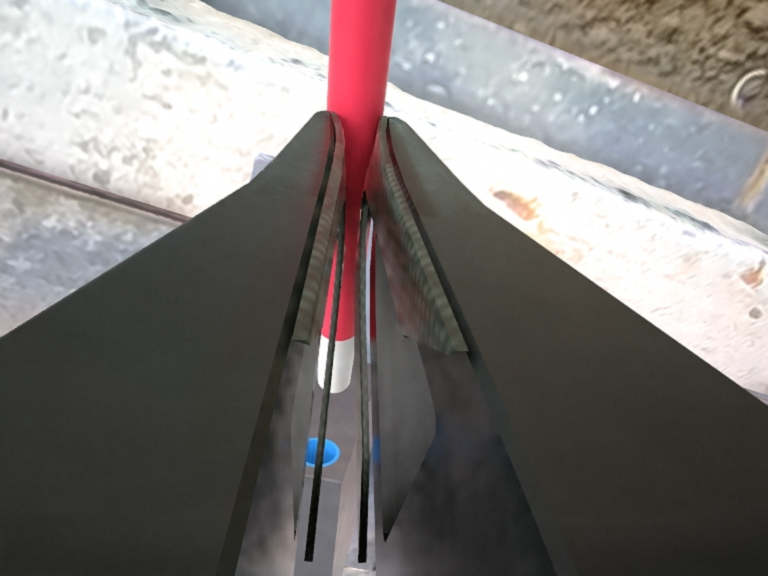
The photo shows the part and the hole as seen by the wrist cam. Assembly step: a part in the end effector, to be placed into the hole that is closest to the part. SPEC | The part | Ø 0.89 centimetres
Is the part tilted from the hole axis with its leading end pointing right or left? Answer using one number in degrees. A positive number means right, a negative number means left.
1

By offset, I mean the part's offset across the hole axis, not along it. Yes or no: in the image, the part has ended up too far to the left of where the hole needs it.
No

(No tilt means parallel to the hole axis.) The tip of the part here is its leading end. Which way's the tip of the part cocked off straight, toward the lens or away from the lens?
Away

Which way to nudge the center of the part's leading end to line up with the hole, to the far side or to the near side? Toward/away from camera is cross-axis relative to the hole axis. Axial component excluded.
Far side
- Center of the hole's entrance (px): [317, 451]
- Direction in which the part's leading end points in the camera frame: [-0.11, 0.72, 0.68]
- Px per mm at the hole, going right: 3.8
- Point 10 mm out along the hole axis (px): [320, 420]
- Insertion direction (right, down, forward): [-0.11, 0.92, 0.38]
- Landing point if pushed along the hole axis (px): [326, 459]
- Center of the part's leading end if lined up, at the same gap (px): [323, 375]
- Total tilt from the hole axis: 21°
